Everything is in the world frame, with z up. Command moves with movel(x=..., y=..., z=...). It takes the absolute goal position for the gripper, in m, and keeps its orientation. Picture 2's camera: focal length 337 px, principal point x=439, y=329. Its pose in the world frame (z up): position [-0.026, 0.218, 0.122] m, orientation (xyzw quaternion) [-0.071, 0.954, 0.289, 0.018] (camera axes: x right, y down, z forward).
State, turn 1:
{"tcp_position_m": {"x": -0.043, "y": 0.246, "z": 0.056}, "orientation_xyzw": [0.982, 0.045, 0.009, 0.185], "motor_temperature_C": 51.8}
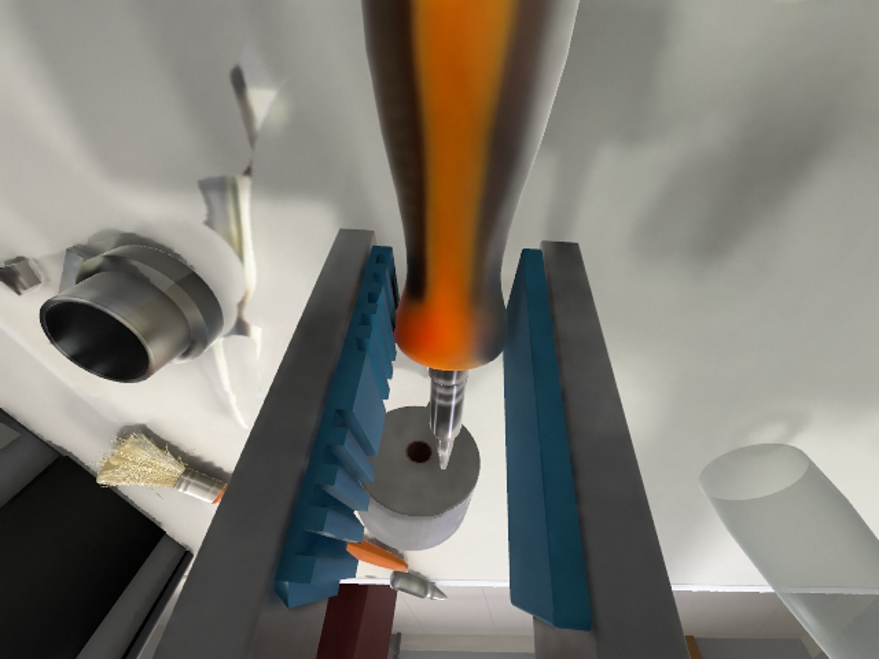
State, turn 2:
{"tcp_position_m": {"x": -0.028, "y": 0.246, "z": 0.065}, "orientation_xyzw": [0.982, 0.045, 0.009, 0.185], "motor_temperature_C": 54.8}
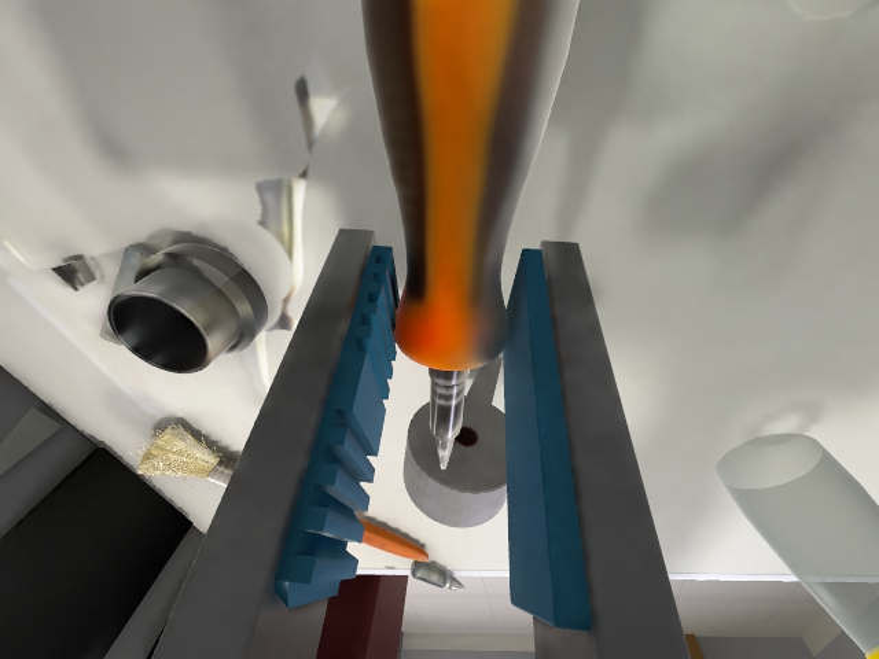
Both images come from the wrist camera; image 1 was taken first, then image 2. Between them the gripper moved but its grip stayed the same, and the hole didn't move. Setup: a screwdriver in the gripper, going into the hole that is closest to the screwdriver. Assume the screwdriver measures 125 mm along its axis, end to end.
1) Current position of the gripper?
{"x": -0.028, "y": 0.246, "z": 0.065}

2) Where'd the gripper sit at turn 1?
{"x": -0.043, "y": 0.246, "z": 0.056}
